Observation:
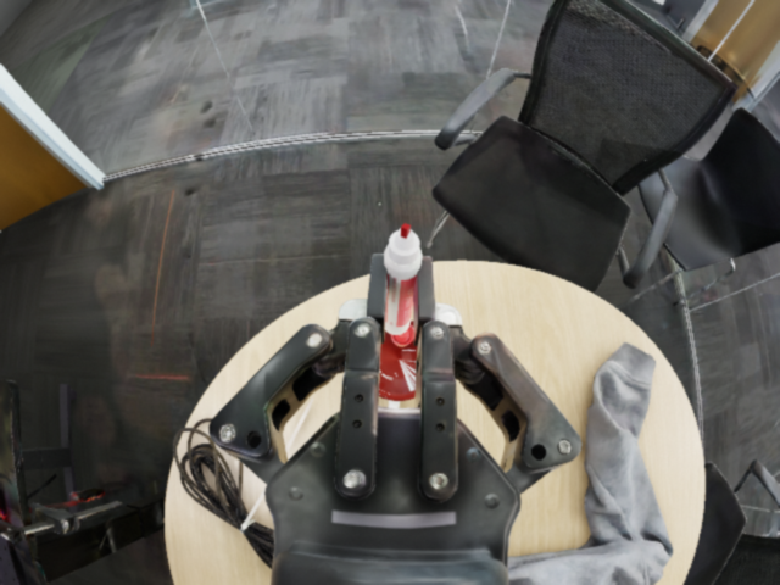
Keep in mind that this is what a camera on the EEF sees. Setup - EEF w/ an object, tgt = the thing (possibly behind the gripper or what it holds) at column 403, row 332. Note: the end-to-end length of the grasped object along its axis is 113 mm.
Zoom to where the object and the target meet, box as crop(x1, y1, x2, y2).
crop(340, 230, 470, 360)
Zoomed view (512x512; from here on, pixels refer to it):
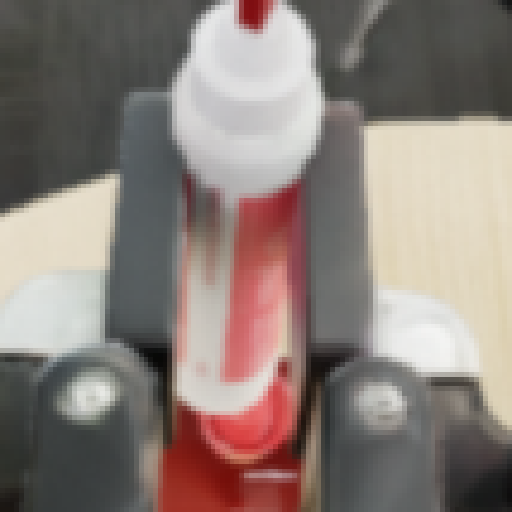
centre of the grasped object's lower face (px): (220, 365)
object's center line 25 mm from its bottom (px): (225, 311)
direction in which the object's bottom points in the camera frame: [-0.02, 0.41, 0.91]
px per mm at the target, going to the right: 5.2
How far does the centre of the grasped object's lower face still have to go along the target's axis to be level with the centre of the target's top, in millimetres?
Unclear from nearly end-on: about 14 to 43 mm. A look from the side would settle it.
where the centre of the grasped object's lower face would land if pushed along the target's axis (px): (215, 404)
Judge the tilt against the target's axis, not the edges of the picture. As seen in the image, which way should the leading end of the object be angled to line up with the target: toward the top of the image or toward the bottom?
top
